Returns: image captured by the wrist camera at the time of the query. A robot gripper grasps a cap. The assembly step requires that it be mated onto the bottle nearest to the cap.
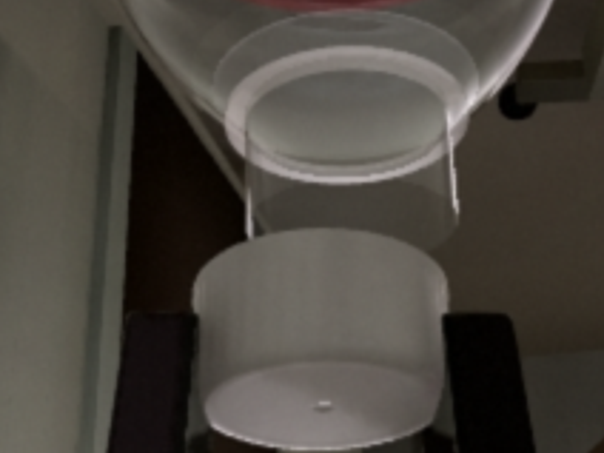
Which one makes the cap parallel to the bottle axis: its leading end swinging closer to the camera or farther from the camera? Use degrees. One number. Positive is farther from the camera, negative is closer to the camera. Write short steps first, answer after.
If it were straight, the cap would be seen about 69° from end-on
It's seen about 61° from end-on
Its rear end leans 69 - 61 = 8° closer to the camera, so its leading end points farther from the camera
=> -8
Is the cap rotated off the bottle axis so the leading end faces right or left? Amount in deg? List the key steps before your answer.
Leading end at (321, 297)
10 mm back along its center line: (322, 382)
If it were straight, that would be at (323, 386)
The difference has a component of 0.5 px left
At about 9.62 px/mm, that's 0.5 / 9.62 = 0.1 mm
Its rear end leans asin(0.1 / 10) = 1° that way, so its leading end points right
=> 1 degree right
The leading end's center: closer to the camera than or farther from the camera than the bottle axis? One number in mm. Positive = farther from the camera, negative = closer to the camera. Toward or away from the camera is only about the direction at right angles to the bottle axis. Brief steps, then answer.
Leading end at (321, 297), bottle at (347, 129)
Gap along the axis ≈ 21.2 mm
Pushed straight on, it lands at (316, 129)
Its miss has a component of 1.0 px closer to the camera
Scale that way ≈ 4.48 px/mm
Offset = 1.0 / 4.48 = 0.2 mm
=> -0.2
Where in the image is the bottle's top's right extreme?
(470, 125)
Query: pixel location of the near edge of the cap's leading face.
(316, 228)
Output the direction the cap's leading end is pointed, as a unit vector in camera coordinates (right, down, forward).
[-0.04, -0.87, 0.50]
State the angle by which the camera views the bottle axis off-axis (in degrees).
59
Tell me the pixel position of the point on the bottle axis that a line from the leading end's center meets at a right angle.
(354, 297)
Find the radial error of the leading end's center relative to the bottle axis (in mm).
3.6
